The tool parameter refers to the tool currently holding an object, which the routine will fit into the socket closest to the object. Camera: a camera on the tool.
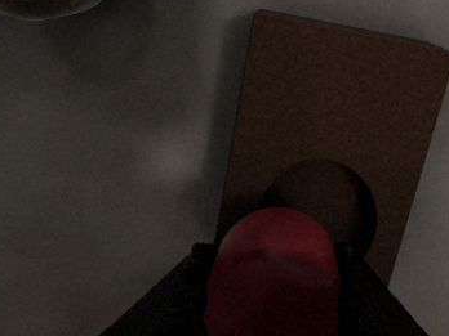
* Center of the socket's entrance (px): (315, 227)
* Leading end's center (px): (275, 276)
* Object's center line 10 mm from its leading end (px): (272, 309)
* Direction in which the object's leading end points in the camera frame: [0.00, -0.23, 0.97]
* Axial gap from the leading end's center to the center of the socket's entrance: 0.0100 m
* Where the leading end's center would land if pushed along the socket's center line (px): (276, 249)
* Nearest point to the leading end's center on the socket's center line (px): (318, 252)
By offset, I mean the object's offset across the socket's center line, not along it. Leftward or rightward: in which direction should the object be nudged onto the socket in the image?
Rightward
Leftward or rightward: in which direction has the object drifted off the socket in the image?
Leftward
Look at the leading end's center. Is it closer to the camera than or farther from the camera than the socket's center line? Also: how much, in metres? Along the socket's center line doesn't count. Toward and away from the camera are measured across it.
Farther, 0.0059 m
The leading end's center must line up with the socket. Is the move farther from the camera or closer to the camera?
Closer
